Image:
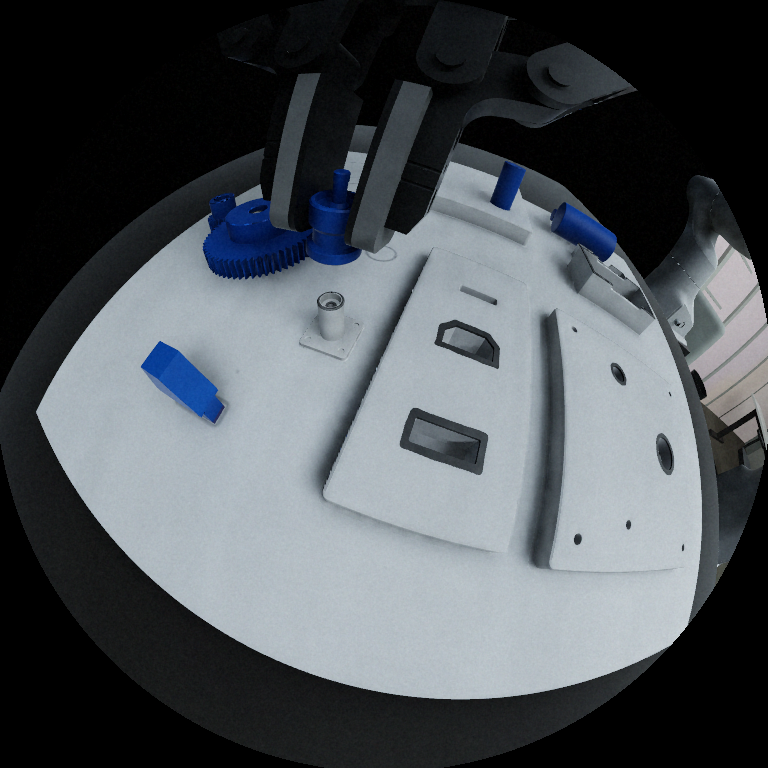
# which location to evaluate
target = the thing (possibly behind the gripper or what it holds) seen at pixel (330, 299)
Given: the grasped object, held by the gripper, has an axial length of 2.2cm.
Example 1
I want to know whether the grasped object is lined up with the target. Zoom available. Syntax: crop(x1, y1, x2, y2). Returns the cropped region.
crop(230, 150, 450, 370)
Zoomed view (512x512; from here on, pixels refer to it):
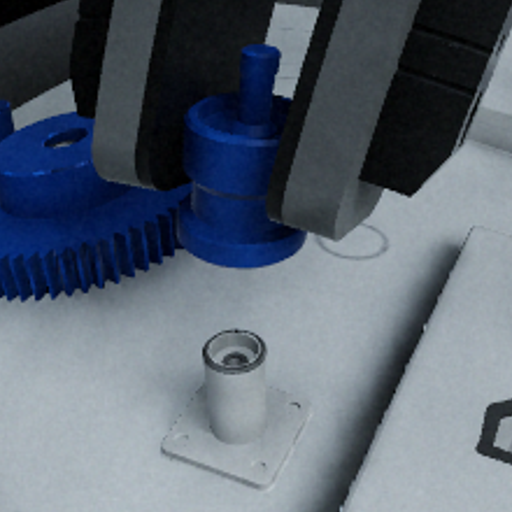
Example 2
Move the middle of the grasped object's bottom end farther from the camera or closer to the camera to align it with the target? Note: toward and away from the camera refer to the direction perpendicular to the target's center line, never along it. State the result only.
Closer
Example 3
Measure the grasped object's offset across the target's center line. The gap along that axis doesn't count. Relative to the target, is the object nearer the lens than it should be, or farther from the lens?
Farther
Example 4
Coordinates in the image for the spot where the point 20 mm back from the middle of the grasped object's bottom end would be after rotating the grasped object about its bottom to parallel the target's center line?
(244, 65)
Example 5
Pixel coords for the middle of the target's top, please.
(234, 348)
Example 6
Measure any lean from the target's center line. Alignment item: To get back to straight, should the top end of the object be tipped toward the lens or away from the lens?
The top end should be tipped 2° away from the lens.
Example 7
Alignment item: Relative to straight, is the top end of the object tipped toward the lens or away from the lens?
The top end is tipped 2° toward the lens.
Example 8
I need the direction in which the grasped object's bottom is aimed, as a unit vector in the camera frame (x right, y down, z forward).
[-0.19, 0.46, 0.87]
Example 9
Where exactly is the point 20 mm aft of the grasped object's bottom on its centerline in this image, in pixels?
(258, 68)
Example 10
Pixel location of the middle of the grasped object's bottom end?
(241, 232)
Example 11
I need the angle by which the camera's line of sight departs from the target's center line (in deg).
47 degrees
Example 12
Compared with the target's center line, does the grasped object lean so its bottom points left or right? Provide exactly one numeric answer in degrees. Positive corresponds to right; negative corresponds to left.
-4
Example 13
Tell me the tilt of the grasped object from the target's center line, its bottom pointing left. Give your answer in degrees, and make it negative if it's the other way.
+4
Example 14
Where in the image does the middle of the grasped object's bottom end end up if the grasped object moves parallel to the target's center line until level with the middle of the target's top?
(242, 342)
